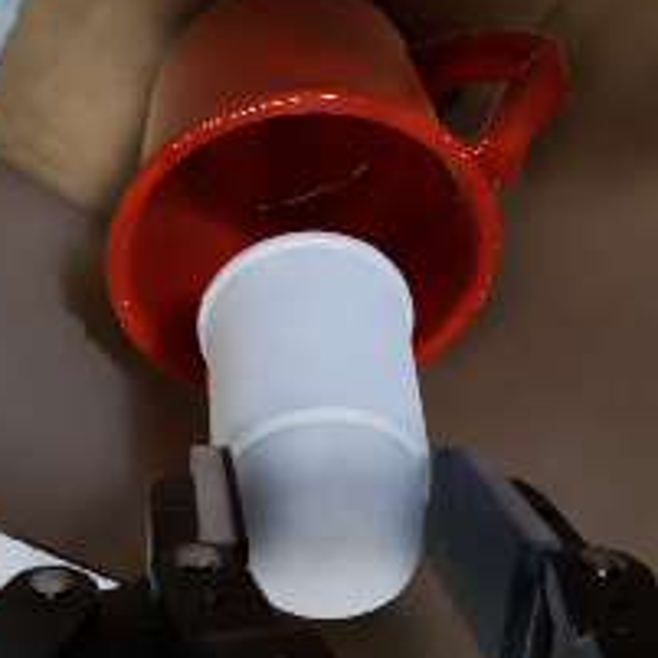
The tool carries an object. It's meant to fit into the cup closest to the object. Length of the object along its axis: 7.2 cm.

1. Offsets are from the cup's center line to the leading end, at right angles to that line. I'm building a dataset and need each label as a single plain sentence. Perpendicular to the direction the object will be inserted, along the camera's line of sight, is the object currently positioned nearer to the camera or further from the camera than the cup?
It is positioned nearer to the camera.

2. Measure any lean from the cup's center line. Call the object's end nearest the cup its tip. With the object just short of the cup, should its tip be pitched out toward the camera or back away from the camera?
Out toward the camera
